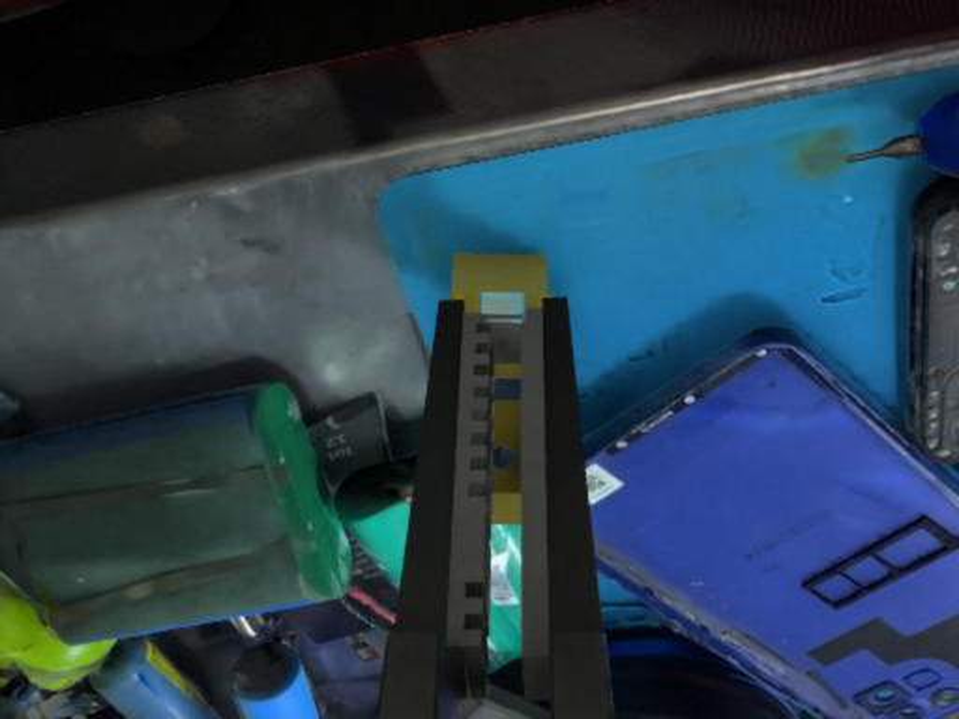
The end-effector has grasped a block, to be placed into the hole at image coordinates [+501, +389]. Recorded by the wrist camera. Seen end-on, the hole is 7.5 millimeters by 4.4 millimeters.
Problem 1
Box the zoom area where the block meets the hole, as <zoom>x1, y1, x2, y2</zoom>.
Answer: <zoom>380, 260, 660, 540</zoom>
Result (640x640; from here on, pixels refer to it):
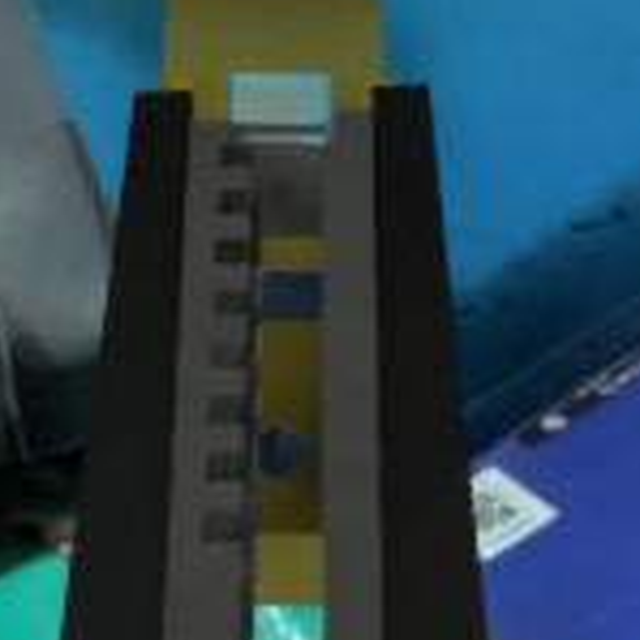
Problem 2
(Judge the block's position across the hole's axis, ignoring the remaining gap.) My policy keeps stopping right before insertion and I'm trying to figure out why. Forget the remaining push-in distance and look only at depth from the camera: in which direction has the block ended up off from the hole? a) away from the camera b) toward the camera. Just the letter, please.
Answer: b
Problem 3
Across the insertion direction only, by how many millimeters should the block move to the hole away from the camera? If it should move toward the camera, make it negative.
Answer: +8.4 mm
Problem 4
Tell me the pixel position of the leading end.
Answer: [287, 218]
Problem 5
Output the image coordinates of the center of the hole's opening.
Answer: [278, 295]
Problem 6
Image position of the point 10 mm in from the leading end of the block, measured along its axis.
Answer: [290, 124]
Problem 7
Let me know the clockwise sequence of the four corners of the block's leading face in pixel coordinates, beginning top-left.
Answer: [238, 194], [337, 195], [337, 242], [237, 240]
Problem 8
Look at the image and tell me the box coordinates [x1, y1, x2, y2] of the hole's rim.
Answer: [227, 269, 329, 321]
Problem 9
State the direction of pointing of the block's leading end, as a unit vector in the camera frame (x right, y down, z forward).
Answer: [0.00, 0.57, 0.82]
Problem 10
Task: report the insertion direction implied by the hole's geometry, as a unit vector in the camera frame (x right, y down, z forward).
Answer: [-0.01, 0.57, 0.82]
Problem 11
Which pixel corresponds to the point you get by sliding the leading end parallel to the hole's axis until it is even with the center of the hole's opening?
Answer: [278, 393]
